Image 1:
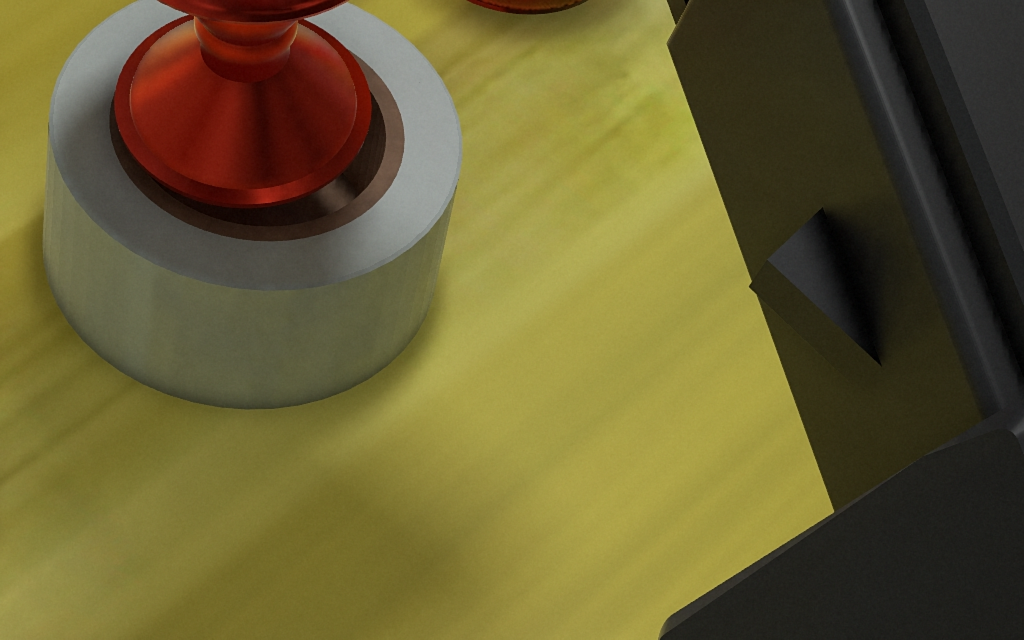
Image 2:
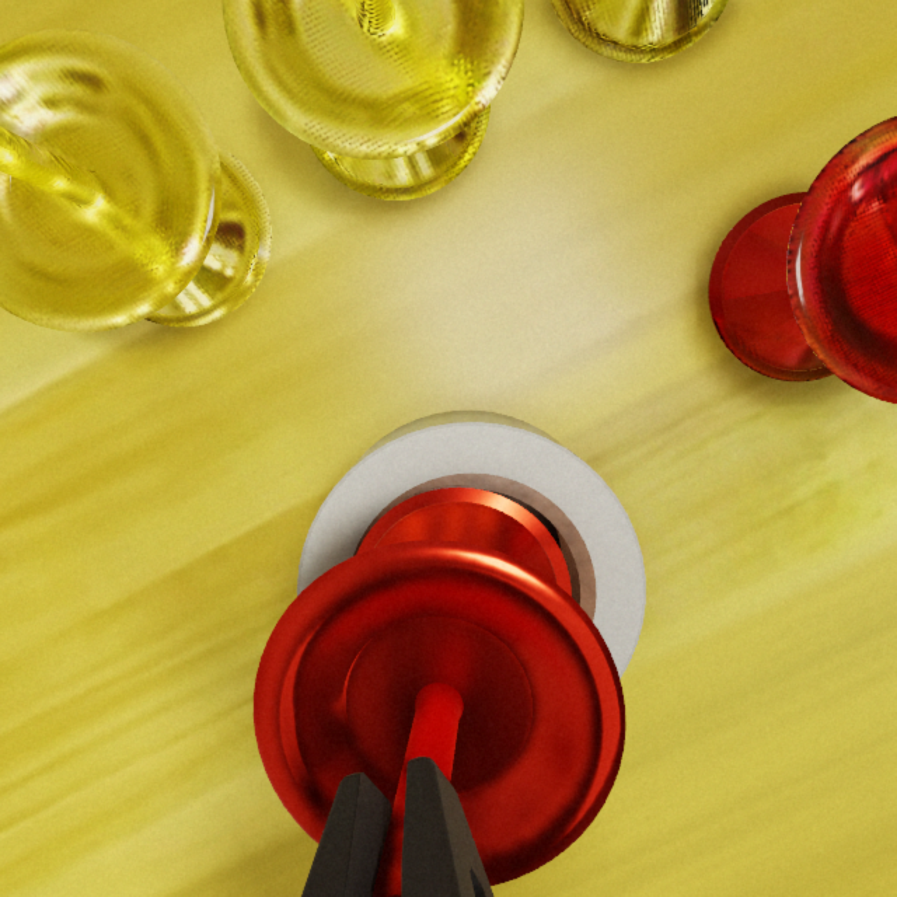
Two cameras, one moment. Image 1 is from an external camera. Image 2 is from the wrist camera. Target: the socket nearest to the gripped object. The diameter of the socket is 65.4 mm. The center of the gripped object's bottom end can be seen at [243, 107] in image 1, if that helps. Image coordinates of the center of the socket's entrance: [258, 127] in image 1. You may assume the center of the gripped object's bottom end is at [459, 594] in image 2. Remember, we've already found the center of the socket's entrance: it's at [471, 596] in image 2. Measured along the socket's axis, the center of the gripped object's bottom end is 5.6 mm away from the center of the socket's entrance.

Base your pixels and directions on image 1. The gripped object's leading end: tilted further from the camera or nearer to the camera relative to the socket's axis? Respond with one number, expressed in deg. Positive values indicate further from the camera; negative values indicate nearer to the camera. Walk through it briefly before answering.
Leading end at [243, 107]
30 mm back along its center line: [245, 29]
If it were straight, that would be at [253, 25]
The difference has a component of 4.6 px nearer to the camera
At about 2.96 px/mm, that's 4.6 / 2.96 = 1.6 mm
Its rear end leans asin(1.6 / 30) = 3° that way, so its leading end points further from the camera
So: 3
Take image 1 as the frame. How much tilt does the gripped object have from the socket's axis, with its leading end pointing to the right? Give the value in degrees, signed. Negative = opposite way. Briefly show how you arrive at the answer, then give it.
Leading end at [243, 107]
30 mm back along its center line: [245, 29]
If it were straight, that would be at [253, 25]
The difference has a component of 7.4 px to the left
At about 4.11 px/mm, that's 7.4 / 4.11 = 1.8 mm
Its rear end leans asin(1.8 / 30) = 3° that way, so its leading end points to the right
So: 3
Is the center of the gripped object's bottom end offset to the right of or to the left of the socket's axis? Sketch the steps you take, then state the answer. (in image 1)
Leading end at [243, 107], socket at [258, 127]
Gap along the axis ≈ 5.6 mm
Pushed straight in, it lands at [241, 122]
Its miss has a component of 17.1 px to the left
Scale that way ≈ 3.95 px/mm
Offset = 17.1 / 3.95 = 4.3 mm
So: left
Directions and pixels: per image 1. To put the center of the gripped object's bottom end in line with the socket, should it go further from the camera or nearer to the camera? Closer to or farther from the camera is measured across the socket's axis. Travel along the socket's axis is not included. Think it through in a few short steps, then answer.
Image 1: leading end at [243, 107], socket at [258, 127]
Image 2: leading end at [459, 594], socket at [471, 596]
Let g be the gap along the axis, d the offset away from image 1's camera, and s the offset to the right in image 1
s ≈ -4.3 mm
In image 1 it looks 4.3 mm out along the axis: 0.67 g + 0.74 d = 4.3
In image 2 it looks -0.9 mm out along the axis: 0.31 g - 0.83 d + 0.46 s = -0.9
Solving: g = 5.6 mm, d = 0.8 mm
So: nearer
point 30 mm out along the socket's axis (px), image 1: [268, 46]
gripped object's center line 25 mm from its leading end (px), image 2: [453, 626]
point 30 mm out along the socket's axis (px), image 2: [474, 632]
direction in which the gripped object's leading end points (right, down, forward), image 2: [0.08, -0.14, 0.99]
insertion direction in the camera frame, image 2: [0.00, -0.12, 0.99]
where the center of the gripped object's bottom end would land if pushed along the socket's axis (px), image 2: [459, 588]
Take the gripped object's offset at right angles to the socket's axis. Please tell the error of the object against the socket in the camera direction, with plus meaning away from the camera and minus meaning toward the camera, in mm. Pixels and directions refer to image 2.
-2.7 mm
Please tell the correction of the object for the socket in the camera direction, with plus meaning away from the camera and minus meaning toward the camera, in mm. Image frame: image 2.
+2.7 mm
